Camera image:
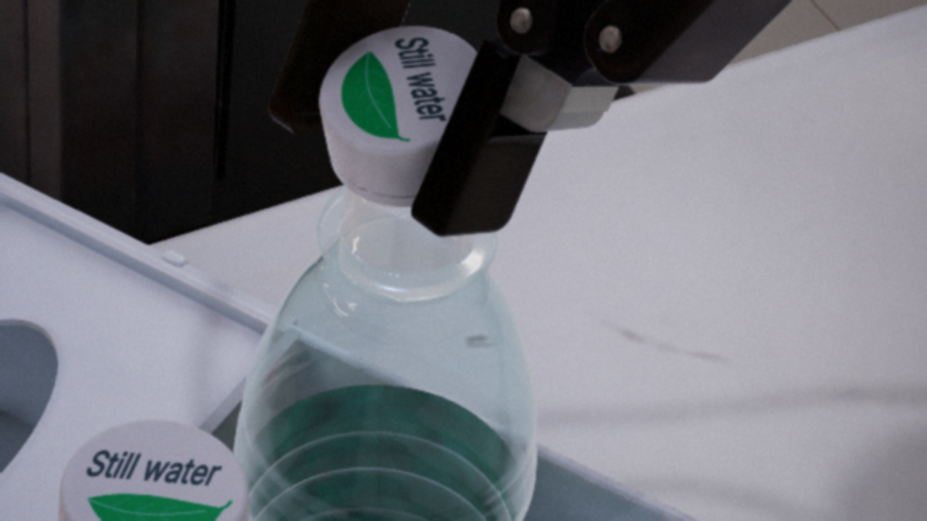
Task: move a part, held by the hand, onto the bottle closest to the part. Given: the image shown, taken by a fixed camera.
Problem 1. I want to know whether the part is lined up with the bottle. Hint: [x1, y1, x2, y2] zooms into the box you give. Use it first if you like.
[300, 0, 560, 260]
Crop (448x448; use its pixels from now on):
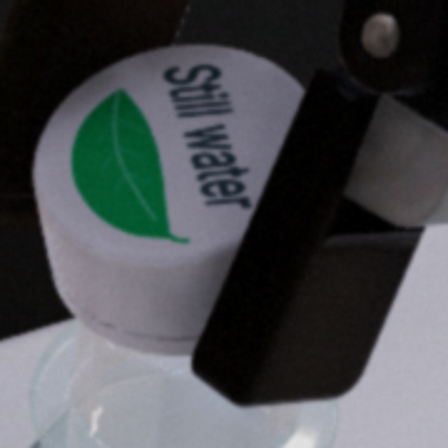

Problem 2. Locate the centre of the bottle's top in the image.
[195, 298]

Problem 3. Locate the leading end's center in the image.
[198, 241]

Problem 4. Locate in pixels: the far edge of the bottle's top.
[203, 221]

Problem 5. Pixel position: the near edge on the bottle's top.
[187, 377]

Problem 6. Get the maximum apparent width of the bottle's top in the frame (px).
230 px

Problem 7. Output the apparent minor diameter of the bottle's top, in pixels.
154 px

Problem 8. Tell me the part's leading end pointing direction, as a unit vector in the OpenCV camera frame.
[0.14, 0.61, 0.78]

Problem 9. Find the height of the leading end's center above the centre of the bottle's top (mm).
7 mm

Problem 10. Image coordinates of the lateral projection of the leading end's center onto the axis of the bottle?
[199, 252]

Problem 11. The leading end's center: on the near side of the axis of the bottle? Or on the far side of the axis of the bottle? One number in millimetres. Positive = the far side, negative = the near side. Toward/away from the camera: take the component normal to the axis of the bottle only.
+2

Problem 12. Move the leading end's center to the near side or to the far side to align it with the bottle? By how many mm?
near side, 2 mm

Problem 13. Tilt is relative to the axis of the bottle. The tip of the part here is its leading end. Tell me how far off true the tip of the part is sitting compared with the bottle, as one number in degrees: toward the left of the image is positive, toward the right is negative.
-12.6°

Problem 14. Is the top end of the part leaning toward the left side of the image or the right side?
Left side

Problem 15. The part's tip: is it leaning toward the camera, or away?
away

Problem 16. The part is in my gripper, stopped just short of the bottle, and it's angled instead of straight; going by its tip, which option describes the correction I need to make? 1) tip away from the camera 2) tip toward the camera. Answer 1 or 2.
2
